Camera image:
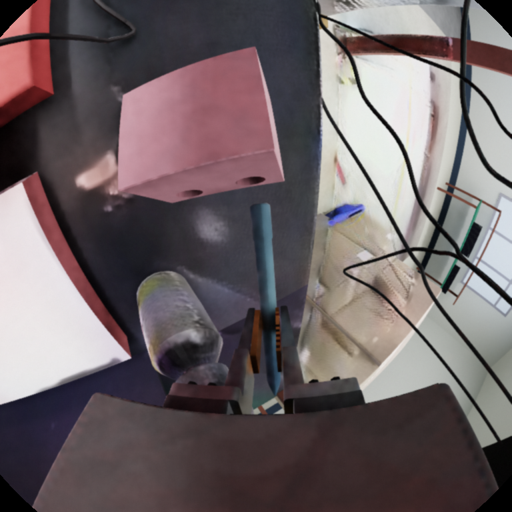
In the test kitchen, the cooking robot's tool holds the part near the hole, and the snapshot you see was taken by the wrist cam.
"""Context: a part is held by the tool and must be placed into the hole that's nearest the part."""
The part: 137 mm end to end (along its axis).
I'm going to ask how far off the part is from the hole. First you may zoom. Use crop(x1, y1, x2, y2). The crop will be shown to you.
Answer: crop(210, 160, 320, 270)
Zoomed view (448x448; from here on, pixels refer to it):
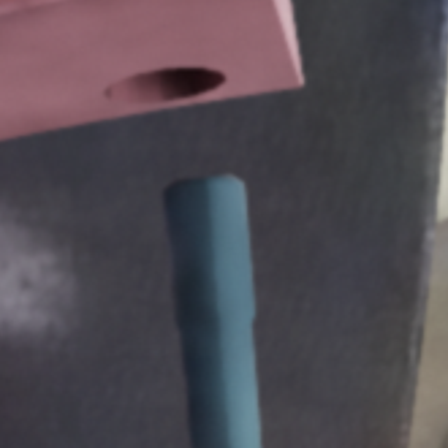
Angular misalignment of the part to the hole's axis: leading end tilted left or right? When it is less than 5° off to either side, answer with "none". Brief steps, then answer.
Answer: Leading end at [202, 177]
30 mm back along its center line: [221, 395]
If it were straight, that would be at [230, 399]
The difference has a component of 8.5 px left
At about 7.36 px/mm, that's 8.5 / 7.36 = 1.2 mm
Its rear end leans asin(1.2 / 30) = 2° that way, so its leading end points right
Answer: none
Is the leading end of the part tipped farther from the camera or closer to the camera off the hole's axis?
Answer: Closer
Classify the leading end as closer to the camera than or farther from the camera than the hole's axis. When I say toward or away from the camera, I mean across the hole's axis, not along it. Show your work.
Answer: Leading end at [202, 177], hole at [165, 86]
Gap along the axis ≈ 10.8 mm
Pushed straight in, it lands at [192, 100]
Its miss has a component of 17.3 px farther from the camera
Scale that way ≈ 1.91 px/mm
Offset = 17.3 / 1.91 = 9.1 mm
Answer: Farther
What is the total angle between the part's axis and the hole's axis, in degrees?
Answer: 9
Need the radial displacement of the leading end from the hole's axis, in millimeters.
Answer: 9.6
